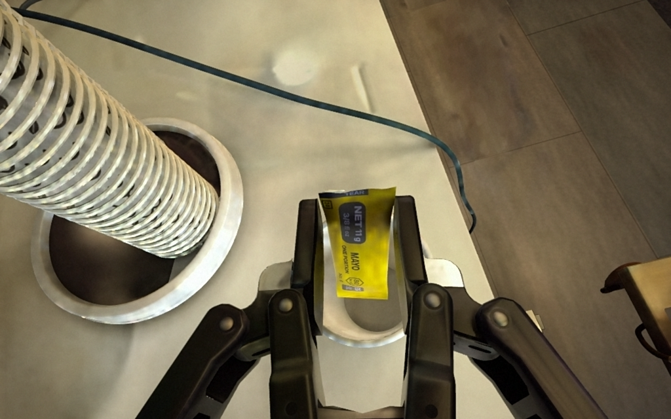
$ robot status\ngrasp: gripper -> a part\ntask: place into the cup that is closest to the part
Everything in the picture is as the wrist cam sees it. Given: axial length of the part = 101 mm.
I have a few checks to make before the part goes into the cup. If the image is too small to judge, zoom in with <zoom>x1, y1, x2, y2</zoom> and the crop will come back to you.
<zoom>210, 119, 510, 419</zoom>
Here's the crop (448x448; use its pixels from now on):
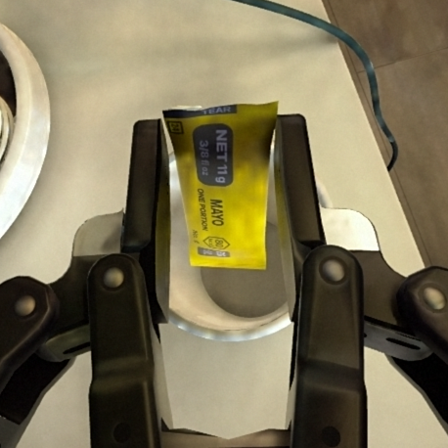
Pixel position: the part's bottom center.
[227, 267]
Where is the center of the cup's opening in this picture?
[228, 228]
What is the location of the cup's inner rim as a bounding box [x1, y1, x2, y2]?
[135, 138, 328, 331]
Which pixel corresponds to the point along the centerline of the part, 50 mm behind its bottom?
[224, 203]
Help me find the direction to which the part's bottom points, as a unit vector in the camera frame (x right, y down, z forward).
[0.08, 0.60, 0.80]
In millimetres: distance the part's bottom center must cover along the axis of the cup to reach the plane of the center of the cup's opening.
Can't tell exactly when looking along the axis: roughly 9 to 34 mm. A look from the side would help.
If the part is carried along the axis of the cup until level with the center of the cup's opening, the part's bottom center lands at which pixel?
[231, 271]
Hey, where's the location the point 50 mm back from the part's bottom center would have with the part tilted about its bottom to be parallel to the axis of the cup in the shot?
[209, 242]
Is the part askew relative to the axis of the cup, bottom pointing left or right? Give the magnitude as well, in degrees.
left, 6°
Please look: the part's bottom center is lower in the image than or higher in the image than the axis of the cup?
lower
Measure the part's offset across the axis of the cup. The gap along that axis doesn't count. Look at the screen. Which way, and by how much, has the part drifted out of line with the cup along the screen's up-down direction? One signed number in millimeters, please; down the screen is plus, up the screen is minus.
+18 mm
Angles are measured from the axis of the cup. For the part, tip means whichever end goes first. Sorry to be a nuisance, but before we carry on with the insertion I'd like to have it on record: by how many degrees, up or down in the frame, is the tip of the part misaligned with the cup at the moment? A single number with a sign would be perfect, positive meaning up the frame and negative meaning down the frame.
-15°
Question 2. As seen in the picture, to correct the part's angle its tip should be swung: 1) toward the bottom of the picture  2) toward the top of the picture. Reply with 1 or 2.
2
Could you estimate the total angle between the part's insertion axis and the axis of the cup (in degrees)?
16°
